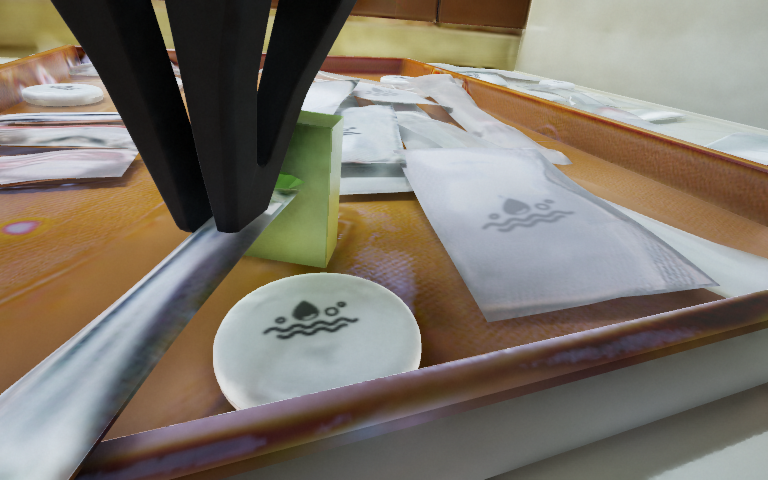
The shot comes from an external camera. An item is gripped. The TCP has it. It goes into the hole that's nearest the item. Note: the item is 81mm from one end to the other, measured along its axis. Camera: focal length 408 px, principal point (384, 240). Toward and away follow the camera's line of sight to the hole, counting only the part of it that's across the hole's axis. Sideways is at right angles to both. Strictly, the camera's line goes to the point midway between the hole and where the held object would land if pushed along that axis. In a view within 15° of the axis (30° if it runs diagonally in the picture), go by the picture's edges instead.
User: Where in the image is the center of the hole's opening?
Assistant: (271, 179)

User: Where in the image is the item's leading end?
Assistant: (270, 187)

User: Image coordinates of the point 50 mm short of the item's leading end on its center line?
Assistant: (160, 300)

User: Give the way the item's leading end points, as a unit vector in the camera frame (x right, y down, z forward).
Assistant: [0.12, -0.48, 0.87]

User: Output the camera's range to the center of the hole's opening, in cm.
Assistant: 11.4 cm

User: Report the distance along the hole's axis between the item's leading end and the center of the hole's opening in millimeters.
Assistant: 0.2 mm

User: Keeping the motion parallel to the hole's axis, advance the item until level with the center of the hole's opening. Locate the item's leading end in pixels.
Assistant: (271, 186)

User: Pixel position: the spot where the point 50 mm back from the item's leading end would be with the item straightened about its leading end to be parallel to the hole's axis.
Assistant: (158, 298)

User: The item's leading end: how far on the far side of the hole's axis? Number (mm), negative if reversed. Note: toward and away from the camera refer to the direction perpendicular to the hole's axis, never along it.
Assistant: 1.7

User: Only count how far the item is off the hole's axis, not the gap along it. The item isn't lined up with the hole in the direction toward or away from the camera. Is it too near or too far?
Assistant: Too far

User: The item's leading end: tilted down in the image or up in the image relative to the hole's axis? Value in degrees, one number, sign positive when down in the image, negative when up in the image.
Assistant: 0

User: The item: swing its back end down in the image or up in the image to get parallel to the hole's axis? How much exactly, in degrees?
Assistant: 0°
